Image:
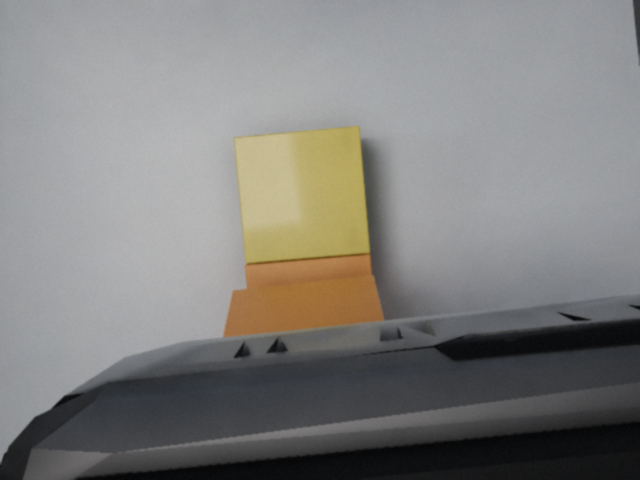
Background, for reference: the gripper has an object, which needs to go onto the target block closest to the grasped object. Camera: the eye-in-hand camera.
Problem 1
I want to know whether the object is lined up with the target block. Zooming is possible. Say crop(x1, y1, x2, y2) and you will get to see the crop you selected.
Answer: crop(170, 160, 490, 480)
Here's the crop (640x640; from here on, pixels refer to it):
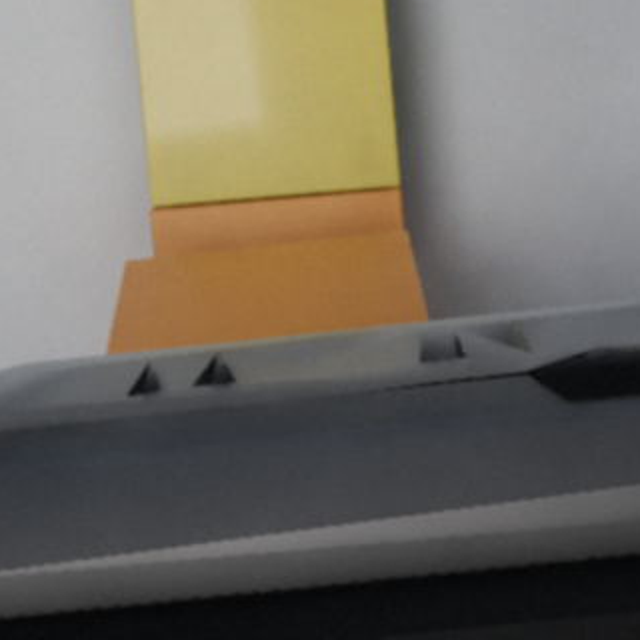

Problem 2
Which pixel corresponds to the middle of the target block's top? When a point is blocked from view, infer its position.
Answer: (285, 324)

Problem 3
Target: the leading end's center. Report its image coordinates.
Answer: (281, 370)

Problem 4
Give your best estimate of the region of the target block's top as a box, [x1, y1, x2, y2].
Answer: [147, 186, 423, 460]

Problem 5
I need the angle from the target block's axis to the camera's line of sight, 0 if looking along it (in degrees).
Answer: 10

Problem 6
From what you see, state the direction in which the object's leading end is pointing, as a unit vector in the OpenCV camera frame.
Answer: [-0.02, -0.33, 0.94]

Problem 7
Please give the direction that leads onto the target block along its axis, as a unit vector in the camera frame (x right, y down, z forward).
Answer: [0.04, -0.06, 1.00]

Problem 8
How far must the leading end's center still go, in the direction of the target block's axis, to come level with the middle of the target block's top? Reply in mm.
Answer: Can't tell exactly when looking along the axis: about 18 to 43 mm. A side view would help.

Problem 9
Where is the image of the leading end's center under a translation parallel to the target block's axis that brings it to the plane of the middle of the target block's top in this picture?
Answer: (288, 344)

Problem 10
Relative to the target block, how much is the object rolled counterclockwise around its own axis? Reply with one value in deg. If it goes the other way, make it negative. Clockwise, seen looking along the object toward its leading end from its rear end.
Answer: 1

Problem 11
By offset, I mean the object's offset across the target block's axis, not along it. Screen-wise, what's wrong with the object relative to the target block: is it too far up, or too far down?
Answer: It's too far down on the screen.

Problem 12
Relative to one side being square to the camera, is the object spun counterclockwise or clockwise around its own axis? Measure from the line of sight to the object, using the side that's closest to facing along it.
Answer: counterclockwise

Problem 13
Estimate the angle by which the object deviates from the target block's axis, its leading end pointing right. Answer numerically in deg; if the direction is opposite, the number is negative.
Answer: -3

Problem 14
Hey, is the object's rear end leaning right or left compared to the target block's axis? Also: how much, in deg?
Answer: 3° right

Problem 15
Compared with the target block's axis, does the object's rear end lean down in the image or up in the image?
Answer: down
